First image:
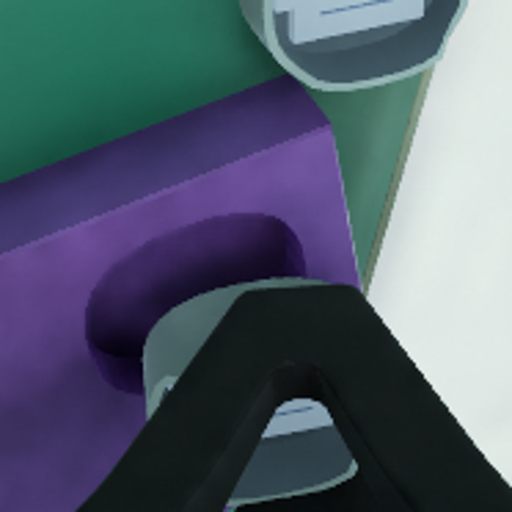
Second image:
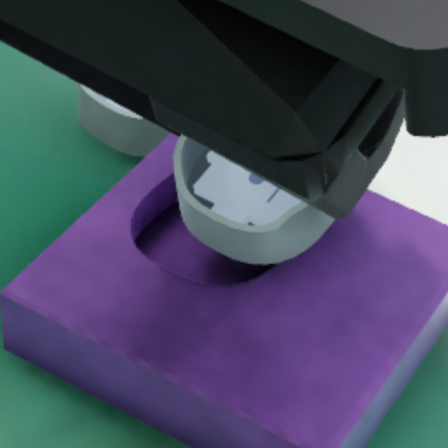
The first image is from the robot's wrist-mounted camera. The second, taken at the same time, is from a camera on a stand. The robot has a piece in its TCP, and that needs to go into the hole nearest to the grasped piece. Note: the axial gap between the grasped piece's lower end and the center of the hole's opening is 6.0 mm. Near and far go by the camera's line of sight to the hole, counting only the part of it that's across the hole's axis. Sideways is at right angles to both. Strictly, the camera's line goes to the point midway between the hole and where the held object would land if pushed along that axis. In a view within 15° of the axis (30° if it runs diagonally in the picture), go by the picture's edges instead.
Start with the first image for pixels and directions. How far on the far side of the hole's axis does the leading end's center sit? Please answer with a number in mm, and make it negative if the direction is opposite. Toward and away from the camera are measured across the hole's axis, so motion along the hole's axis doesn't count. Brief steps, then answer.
The first image: leading end at (257, 354), hole at (199, 305)
The second image: leading end at (267, 191), hole at (220, 219)
Let g be the gap along the axis, d the offset away from the first image's camera, and s the offset to the right in the first image
s ≈ 3.5 mm
In the first image it looks 8.7 mm out along the axis: 0.7 g + 0.71 d - 0.01 s = 8.7
In the second image it looks 5.3 mm out along the axis: 0.73 g - 0.22 d + 0.65 s = 5.3
Solving: g = 6.1 mm, d = 6.3 mm
So: +6.3

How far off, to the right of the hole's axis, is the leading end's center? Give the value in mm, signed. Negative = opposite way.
+3.5

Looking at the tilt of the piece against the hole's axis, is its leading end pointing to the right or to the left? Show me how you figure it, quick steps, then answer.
Leading end at (257, 354)
10 mm back along its center line: (268, 415)
If it were straight, that would be at (287, 410)
The difference has a component of 19.7 px to the left
At about 8.39 px/mm, that's 19.7 / 8.39 = 2.3 mm
Its rear end leans asin(2.3 / 10) = 13° that way, so its leading end points to the right
So: Right

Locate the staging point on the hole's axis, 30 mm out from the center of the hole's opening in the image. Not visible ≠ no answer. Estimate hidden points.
(290, 481)

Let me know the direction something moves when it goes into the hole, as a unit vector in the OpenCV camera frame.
[-0.35, -0.41, 0.84]

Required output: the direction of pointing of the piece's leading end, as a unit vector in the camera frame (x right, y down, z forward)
[-0.12, -0.47, 0.87]

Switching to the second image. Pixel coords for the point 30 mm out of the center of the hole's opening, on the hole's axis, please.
(232, 73)

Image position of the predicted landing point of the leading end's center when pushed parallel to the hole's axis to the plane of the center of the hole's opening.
(264, 218)

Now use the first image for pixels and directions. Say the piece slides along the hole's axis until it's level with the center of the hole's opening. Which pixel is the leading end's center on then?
(240, 323)
